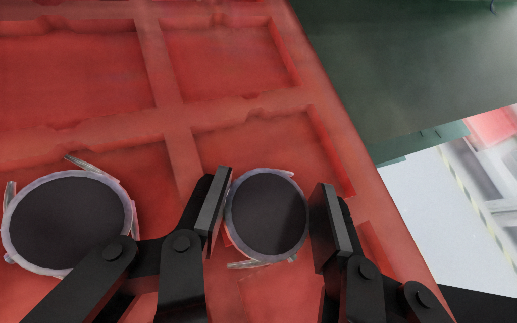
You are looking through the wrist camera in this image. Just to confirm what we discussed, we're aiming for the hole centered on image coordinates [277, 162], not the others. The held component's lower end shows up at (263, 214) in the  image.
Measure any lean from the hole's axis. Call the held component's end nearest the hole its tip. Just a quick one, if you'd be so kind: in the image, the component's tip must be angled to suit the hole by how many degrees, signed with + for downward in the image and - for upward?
-3°
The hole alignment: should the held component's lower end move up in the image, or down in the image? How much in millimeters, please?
Up, 33.4 mm
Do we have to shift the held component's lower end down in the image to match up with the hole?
No
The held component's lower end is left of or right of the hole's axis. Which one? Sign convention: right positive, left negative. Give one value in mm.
-11.7
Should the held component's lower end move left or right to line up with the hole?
Right
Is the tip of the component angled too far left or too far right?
Too far left
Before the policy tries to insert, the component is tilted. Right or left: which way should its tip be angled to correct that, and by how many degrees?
Right, 7 degrees
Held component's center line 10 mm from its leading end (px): (270, 211)
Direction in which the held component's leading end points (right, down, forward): [-0.36, 0.37, 0.86]
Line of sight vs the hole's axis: 28°
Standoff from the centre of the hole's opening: 7.7 mm
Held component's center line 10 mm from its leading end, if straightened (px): (268, 212)
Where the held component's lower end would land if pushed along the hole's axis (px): (259, 215)
